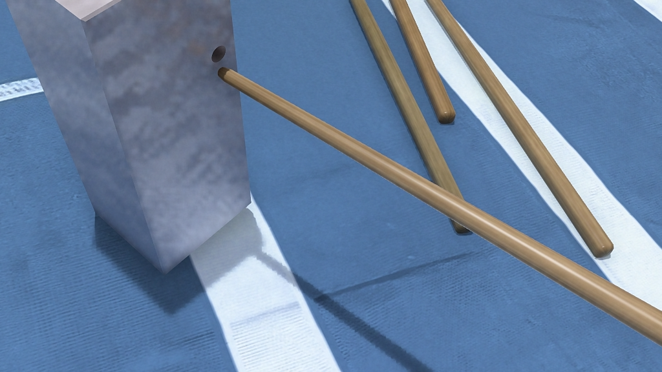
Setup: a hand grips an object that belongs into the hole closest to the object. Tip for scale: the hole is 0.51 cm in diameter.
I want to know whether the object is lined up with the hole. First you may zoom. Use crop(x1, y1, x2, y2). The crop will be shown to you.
crop(180, 40, 300, 160)
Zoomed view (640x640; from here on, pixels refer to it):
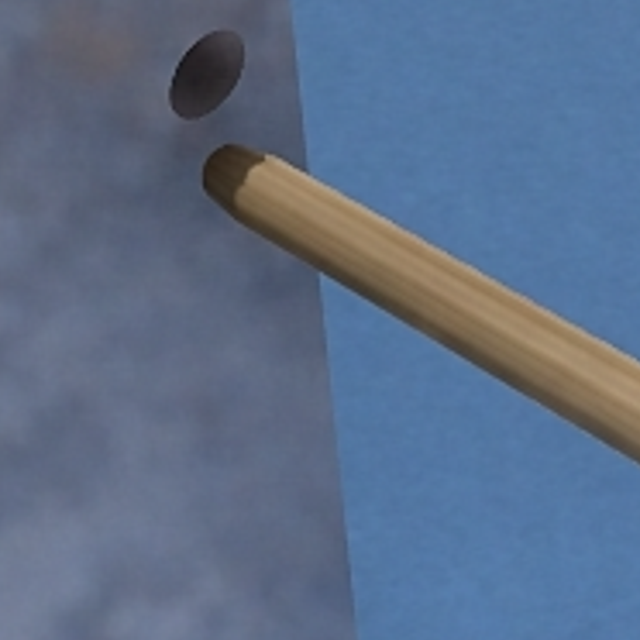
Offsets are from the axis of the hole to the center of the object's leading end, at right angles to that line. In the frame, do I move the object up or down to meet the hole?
up
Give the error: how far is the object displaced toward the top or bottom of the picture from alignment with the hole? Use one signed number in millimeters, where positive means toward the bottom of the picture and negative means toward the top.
+3.5 mm
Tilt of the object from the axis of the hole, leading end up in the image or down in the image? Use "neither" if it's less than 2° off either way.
Down
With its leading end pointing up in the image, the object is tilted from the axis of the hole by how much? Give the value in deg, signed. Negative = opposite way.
-5
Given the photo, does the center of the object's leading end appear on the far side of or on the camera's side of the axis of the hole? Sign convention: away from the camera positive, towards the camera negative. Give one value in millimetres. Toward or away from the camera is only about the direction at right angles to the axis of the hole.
3.2
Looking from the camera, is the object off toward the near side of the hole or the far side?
Far side
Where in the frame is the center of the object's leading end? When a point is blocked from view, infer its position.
(214, 165)
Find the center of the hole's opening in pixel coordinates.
(207, 74)
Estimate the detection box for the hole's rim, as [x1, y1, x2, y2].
[169, 29, 245, 119]
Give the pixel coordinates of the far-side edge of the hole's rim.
(231, 92)
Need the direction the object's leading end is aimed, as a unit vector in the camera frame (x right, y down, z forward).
[-0.79, -0.49, 0.36]
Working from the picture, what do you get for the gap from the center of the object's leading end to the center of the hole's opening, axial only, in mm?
1.2
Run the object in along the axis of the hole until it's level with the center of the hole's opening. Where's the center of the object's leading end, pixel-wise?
(197, 153)
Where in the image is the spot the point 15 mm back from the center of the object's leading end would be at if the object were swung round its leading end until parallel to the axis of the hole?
(421, 314)
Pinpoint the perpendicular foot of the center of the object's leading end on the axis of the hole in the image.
(224, 86)
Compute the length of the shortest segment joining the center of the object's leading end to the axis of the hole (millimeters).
4.8
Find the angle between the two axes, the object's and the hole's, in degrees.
5
